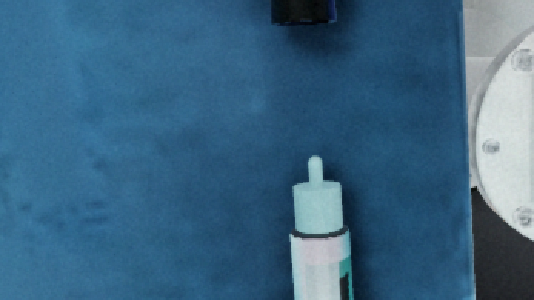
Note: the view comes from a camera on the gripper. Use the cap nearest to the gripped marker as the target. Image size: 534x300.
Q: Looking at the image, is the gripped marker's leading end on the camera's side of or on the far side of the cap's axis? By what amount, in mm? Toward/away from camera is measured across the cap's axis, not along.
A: Hard to tell from this view: probably between 18.0 mm to the camera's side and 5.0 mm to the far side. A closer look or another angle would help.

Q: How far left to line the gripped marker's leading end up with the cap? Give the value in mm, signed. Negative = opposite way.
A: 0.3

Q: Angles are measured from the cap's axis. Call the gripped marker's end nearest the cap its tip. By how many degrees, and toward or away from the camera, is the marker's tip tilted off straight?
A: 4 degrees, away from the camera.

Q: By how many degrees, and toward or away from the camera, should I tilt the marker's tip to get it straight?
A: 4 degrees, toward the camera.
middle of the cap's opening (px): (303, 23)
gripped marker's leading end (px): (314, 156)
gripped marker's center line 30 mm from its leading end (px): (322, 265)
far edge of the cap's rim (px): (304, 24)
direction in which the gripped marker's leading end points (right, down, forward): [-0.06, -0.99, -0.15]
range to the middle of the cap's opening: 12.3 cm
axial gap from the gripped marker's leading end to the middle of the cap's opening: 33.5 mm
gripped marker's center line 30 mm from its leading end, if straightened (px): (322, 262)
